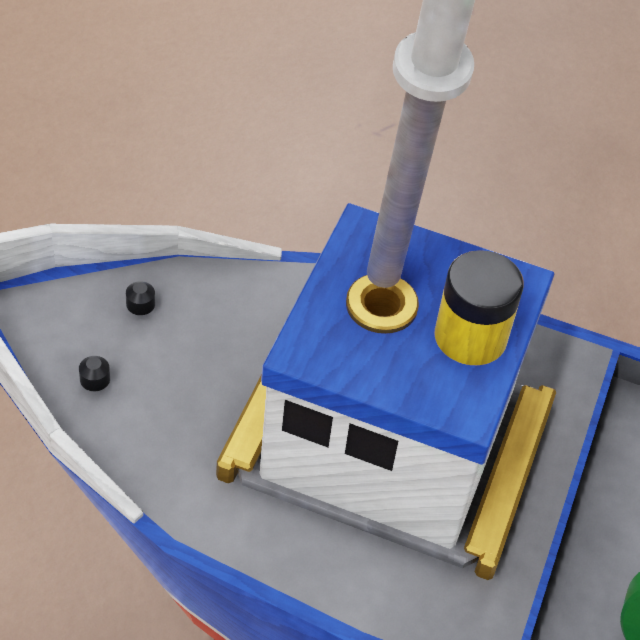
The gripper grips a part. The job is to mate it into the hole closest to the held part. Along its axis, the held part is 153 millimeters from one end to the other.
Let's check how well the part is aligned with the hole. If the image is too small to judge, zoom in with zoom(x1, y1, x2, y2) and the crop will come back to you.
zoom(270, 140, 460, 330)
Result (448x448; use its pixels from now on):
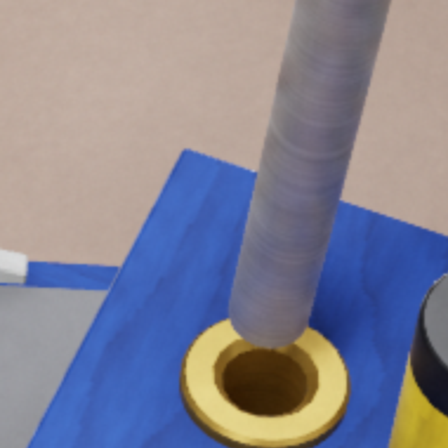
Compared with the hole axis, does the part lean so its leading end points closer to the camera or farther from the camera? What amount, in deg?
Farther, 7°
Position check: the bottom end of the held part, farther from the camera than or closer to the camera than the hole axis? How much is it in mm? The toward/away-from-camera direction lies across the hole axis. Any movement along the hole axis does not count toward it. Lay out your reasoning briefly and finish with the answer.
Leading end at (266, 323), hole at (266, 376)
Gap along the axis ≈ 4.5 mm
Pushed straight in, it lands at (261, 352)
Its miss has a component of 22.8 px farther from the camera
Scale that way ≈ 7.74 px/mm
Offset = 22.8 / 7.74 = 2.9 mm
=> Farther, 2.9 mm
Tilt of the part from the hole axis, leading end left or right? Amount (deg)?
Left, 2°
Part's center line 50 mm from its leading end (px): (340, 10)
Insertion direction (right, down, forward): [-0.08, 0.62, 0.78]
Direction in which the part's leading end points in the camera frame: [-0.09, 0.51, 0.86]
